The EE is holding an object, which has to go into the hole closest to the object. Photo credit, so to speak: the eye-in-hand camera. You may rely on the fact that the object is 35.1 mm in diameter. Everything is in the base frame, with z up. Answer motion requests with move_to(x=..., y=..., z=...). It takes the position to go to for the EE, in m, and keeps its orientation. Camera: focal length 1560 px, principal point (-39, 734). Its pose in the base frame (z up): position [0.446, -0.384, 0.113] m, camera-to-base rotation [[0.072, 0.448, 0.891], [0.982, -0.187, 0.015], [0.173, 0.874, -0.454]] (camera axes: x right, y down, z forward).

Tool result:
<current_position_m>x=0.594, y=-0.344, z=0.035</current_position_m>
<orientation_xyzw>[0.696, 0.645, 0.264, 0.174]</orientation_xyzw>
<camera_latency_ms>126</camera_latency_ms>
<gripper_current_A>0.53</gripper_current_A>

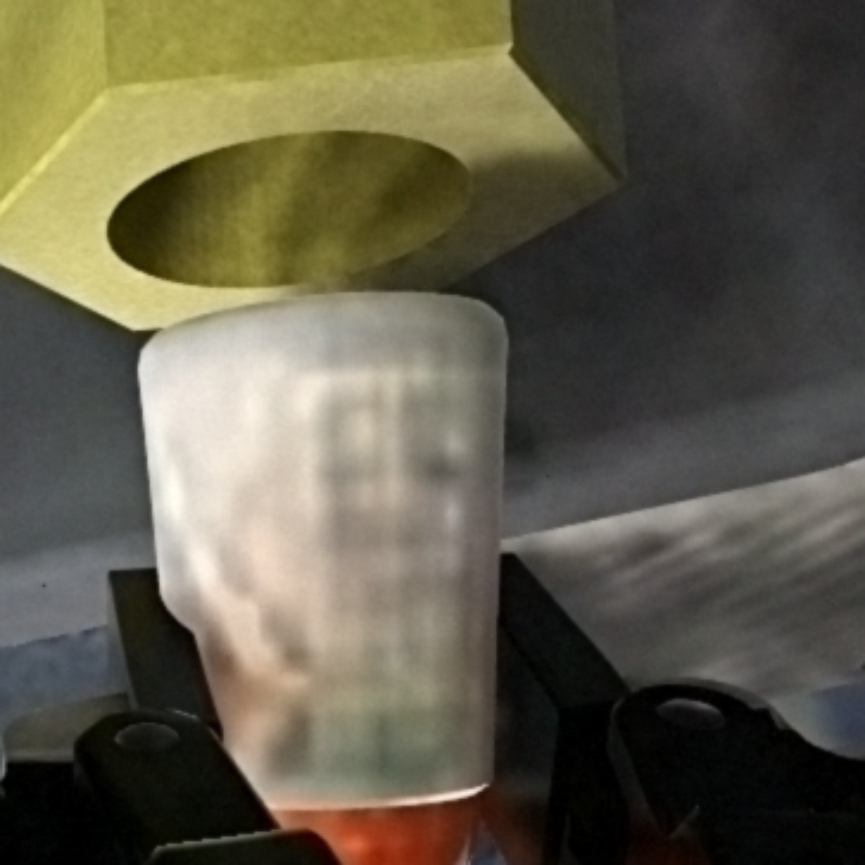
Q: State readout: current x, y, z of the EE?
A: x=0.594, y=-0.344, z=0.035
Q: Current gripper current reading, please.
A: 0.53 A
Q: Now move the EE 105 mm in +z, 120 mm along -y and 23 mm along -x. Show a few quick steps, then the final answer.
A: Now at x=0.594, y=-0.344, z=0.035
Move by x=-0.023, y=-0.120, z=0.105
x: 0.594 - 0.023 = 0.571
y: -0.344 - 0.120 = -0.464
z: 0.035 + 0.105 = 0.140
=> move_to(x=0.571, y=-0.464, z=0.140)
